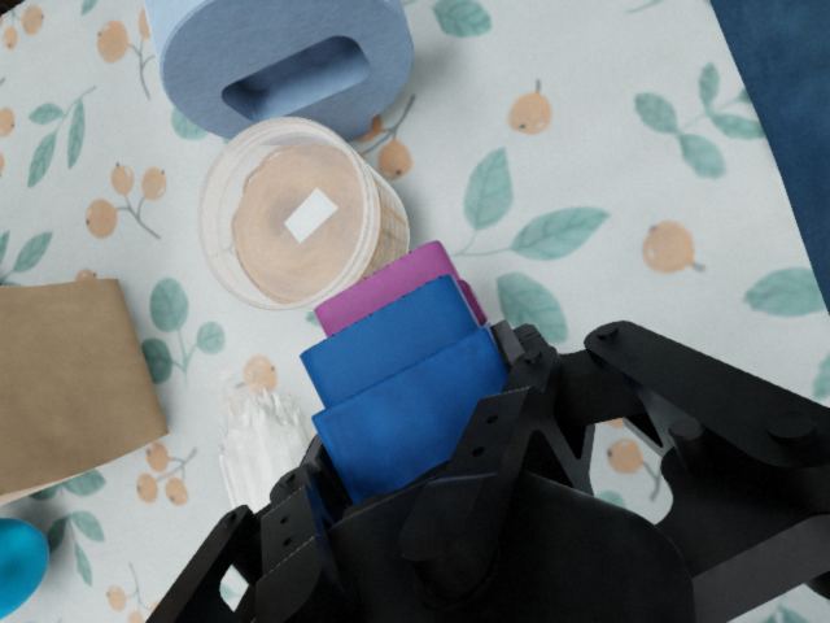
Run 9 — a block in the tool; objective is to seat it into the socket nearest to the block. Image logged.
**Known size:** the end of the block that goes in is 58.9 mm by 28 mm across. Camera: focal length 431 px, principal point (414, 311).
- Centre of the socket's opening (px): (297, 83)
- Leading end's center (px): (378, 277)
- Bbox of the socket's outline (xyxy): [221, 35, 370, 122]
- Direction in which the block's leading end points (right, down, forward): [-0.46, -0.89, 0.09]

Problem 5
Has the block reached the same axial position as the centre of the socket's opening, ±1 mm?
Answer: No
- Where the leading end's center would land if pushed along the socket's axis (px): (325, 73)
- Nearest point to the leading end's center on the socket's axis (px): (349, 286)

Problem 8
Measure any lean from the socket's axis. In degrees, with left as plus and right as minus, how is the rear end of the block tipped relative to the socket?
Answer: -12°

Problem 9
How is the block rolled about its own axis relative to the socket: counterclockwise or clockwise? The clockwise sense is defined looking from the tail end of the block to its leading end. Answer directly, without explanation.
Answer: Clockwise

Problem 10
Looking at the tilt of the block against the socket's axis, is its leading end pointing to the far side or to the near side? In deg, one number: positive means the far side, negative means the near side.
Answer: 2

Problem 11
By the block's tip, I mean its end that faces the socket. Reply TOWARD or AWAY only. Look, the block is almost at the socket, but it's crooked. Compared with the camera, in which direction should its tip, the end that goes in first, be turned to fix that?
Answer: TOWARD

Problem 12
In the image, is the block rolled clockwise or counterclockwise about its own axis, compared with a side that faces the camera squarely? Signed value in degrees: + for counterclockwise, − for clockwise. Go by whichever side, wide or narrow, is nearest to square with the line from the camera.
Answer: 12

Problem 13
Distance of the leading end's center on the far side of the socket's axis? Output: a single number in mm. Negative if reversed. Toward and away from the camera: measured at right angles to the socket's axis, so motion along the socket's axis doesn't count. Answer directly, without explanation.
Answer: -3.3

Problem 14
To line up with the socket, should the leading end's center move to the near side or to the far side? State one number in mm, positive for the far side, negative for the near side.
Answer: 3.3

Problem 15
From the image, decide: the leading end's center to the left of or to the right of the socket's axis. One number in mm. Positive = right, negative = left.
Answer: 12.6
